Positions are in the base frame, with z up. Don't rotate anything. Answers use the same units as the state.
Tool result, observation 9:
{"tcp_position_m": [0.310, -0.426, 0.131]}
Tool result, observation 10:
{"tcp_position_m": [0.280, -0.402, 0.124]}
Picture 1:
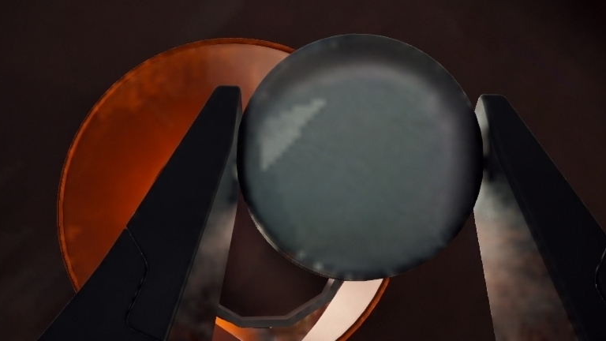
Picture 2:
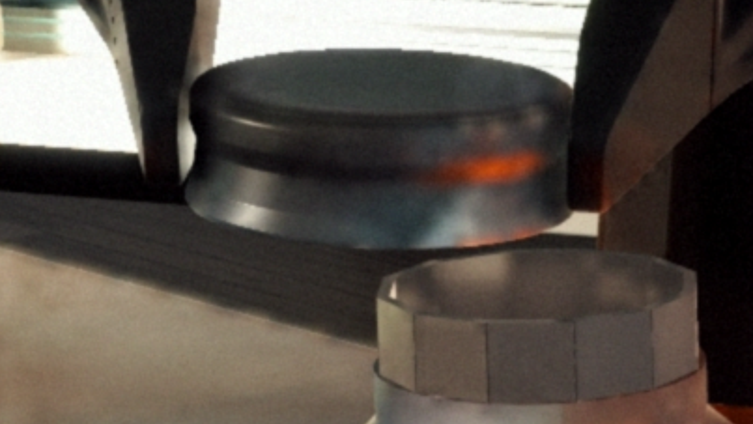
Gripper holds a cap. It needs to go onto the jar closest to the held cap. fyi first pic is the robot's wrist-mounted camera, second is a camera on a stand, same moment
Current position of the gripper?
[0.280, -0.402, 0.124]

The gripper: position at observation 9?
[0.310, -0.426, 0.131]
